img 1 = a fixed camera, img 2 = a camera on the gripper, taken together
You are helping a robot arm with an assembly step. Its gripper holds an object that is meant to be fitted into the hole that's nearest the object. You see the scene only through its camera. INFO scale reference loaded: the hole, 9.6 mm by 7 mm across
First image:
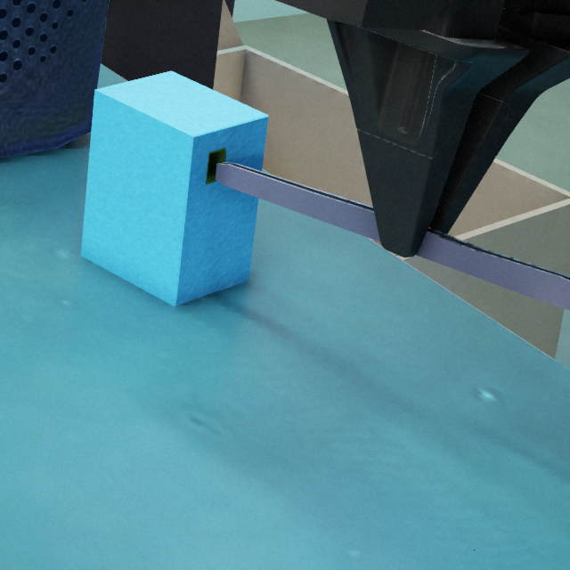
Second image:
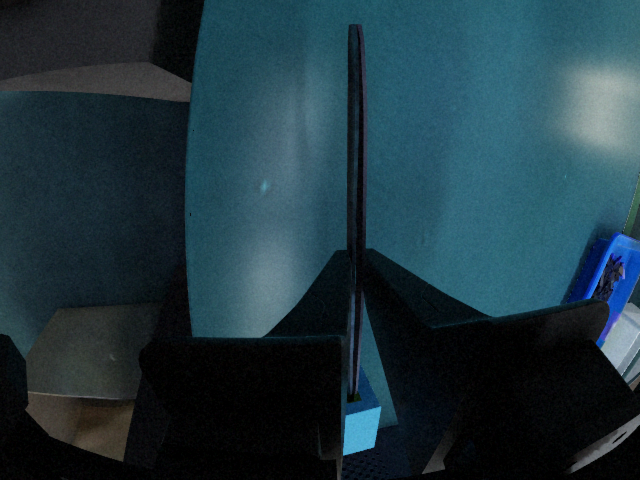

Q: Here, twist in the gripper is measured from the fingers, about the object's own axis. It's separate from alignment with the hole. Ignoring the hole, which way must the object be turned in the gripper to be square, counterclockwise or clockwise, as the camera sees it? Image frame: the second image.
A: It must be turned clockwise in the gripper.

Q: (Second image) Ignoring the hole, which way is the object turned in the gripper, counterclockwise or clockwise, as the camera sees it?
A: It's turned counterclockwise in the gripper.

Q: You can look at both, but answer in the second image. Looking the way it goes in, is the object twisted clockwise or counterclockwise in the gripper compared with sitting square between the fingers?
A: It's twisted counterclockwise in the gripper.

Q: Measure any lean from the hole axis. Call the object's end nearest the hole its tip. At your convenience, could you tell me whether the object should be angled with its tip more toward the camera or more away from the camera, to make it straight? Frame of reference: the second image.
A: Toward

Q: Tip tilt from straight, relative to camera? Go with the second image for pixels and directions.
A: 5° away from the camera.

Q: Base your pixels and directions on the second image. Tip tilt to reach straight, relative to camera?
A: 5° toward the camera.

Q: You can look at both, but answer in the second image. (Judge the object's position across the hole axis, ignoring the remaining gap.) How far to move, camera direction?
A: 1 mm toward the camera.
